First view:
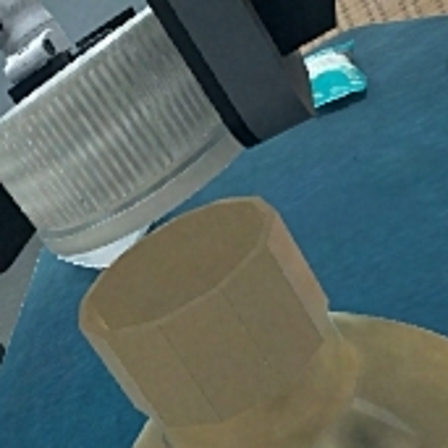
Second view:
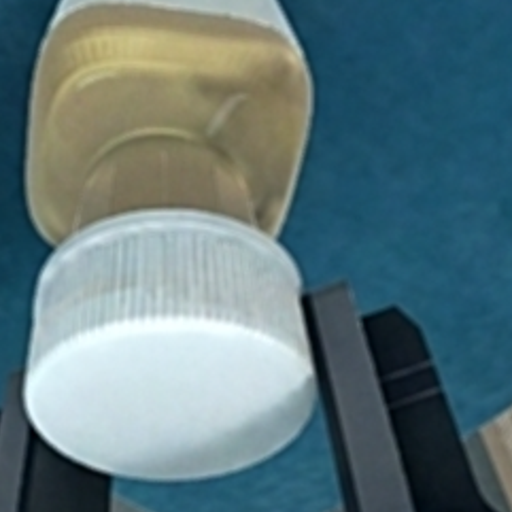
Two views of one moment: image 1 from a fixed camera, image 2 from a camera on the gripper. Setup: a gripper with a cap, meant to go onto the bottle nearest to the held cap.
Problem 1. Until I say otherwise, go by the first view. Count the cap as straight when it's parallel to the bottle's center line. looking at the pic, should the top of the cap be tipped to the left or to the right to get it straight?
right
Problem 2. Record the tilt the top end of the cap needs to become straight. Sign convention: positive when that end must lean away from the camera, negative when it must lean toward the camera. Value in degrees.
3°
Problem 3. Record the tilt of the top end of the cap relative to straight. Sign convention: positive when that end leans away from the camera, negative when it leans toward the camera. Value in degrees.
-3°
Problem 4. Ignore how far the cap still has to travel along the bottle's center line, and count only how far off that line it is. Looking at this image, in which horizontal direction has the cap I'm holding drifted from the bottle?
To the right.
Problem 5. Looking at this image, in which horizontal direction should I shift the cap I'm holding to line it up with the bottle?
To the left.
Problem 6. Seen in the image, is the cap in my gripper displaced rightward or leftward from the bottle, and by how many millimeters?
Rightward, 5 mm
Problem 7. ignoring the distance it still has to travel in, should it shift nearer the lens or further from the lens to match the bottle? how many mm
nearer the lens, 4 mm
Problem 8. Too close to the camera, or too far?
Too far.
